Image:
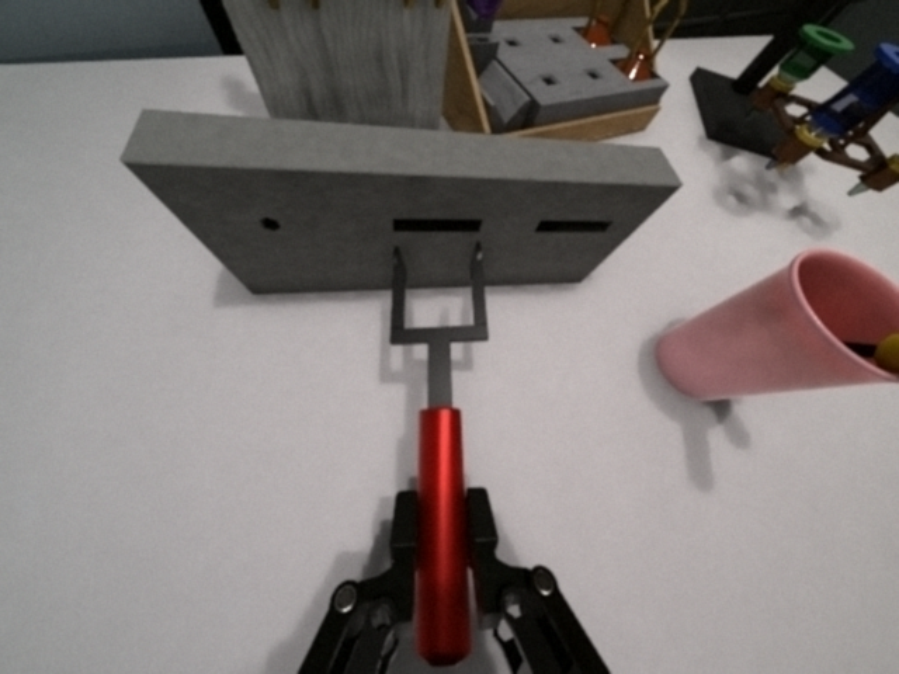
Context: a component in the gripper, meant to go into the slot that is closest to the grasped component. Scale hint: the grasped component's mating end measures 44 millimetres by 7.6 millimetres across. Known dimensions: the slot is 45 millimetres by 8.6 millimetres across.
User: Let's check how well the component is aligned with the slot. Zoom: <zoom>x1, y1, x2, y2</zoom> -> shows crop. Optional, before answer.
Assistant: <zoom>190, 190, 640, 640</zoom>
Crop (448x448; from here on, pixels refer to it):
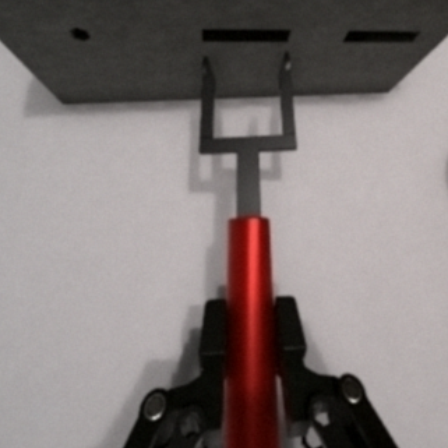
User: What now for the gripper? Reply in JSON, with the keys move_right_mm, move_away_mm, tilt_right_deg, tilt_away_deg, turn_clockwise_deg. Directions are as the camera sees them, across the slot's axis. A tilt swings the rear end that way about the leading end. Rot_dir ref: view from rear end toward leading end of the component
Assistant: {"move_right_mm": 1.9, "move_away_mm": -5.7, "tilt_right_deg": 6, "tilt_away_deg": -1, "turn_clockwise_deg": 11}
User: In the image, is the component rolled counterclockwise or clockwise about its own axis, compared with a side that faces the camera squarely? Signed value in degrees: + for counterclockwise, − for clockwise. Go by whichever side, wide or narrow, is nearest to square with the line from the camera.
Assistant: 5
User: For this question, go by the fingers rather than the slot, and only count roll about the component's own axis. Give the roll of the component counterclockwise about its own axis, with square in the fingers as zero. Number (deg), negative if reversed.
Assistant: 8
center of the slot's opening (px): (247, 35)
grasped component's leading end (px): (246, 55)
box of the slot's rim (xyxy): [201, 28, 291, 42]
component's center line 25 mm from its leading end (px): (246, 97)
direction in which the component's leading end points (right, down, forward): [-0.03, -0.94, 0.35]
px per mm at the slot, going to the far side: 1.5
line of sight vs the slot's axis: 46°
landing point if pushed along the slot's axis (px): (244, 44)
